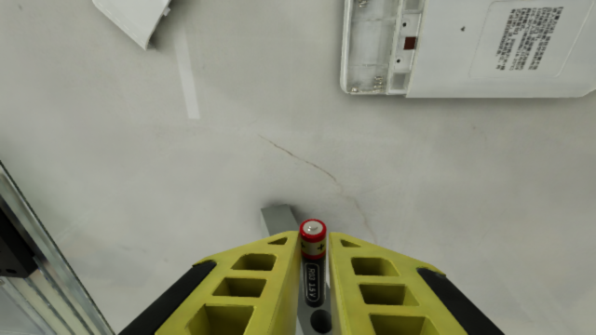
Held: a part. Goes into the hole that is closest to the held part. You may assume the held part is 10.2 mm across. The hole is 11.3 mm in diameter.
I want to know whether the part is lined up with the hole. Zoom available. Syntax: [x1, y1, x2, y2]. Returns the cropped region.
[250, 205, 380, 335]
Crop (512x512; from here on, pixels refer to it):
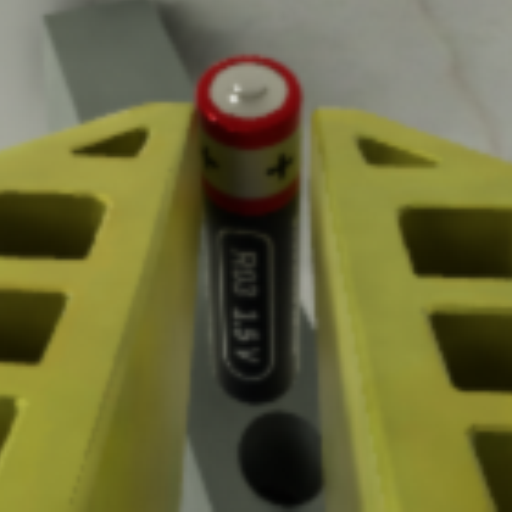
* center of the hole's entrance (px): [283, 457]
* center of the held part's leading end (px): [255, 365]
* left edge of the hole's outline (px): [238, 445]
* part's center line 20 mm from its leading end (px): [252, 253]
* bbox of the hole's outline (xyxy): [238, 411, 329, 507]
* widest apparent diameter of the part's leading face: 87 px
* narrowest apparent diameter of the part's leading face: 83 px
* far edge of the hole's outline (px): [289, 412]
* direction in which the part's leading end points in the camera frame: [0.05, 0.87, 0.50]
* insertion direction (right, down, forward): [-0.04, 0.87, 0.49]
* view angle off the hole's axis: 29°
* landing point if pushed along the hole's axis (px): [245, 438]
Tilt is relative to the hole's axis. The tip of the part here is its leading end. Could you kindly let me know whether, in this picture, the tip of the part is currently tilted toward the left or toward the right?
The tip is tilted toward the right.
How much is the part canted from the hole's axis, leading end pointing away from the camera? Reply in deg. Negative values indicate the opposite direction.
1
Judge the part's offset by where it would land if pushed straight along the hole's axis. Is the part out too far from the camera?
Yes
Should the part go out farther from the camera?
No
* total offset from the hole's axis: 5.1 mm
